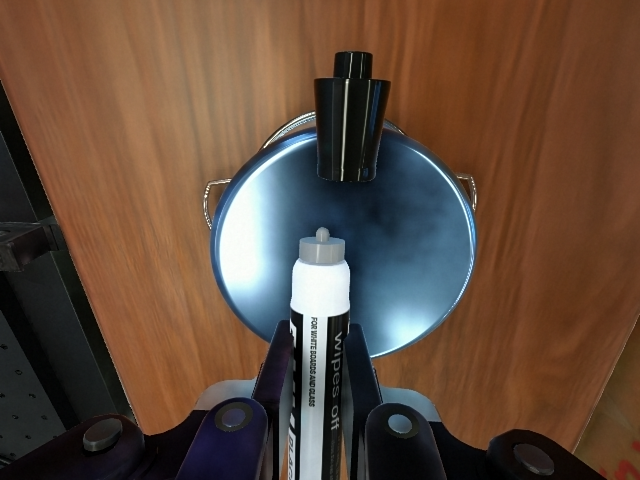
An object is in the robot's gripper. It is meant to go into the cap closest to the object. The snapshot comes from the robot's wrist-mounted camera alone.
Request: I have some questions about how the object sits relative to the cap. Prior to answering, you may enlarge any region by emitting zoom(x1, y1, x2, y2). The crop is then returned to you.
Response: zoom(190, 100, 490, 400)
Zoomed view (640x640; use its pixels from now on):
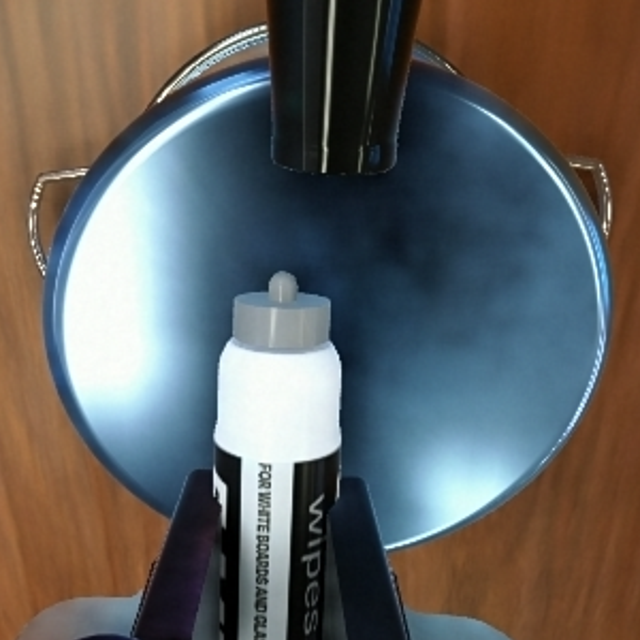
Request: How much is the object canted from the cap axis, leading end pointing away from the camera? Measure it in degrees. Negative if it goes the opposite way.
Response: +14.7
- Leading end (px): (283, 271)
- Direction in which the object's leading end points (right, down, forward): [0.03, -0.98, -0.17]
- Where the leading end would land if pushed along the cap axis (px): (287, 163)
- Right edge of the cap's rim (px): (389, 163)
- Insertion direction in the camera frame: [0.03, -0.91, -0.42]
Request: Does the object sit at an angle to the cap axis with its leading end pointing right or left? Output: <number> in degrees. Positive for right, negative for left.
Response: -0.6
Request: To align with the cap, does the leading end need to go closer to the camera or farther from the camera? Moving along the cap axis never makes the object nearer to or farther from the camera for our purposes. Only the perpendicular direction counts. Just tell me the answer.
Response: Farther
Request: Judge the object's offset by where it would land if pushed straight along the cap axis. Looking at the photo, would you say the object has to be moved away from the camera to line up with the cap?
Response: Yes
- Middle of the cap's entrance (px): (332, 160)
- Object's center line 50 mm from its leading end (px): (271, 614)
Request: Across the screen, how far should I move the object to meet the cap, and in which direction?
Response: 5.6 mm to the right
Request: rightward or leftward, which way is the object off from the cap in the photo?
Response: leftward
